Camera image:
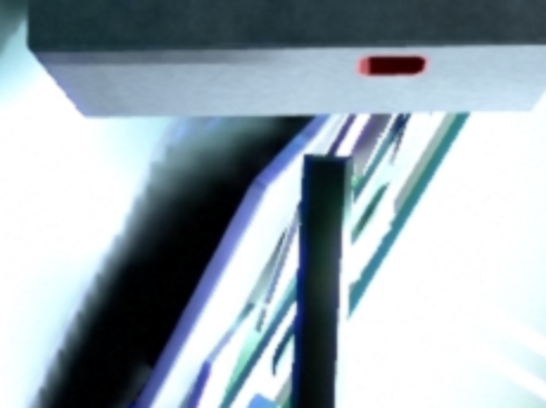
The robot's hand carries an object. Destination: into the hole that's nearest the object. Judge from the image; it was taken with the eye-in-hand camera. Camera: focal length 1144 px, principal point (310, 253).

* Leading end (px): (329, 158)
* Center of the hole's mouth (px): (392, 65)
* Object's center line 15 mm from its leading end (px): (322, 303)
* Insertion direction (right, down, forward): [-0.01, -0.99, 0.14]
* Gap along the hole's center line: 11.1 mm
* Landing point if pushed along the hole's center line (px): (327, 55)
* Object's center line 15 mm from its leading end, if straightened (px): (331, 303)
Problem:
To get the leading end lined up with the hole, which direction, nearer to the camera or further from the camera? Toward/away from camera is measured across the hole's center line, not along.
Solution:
Further
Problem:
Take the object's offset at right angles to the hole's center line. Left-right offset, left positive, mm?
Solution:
6.9 mm
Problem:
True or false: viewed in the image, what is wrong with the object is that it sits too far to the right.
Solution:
False
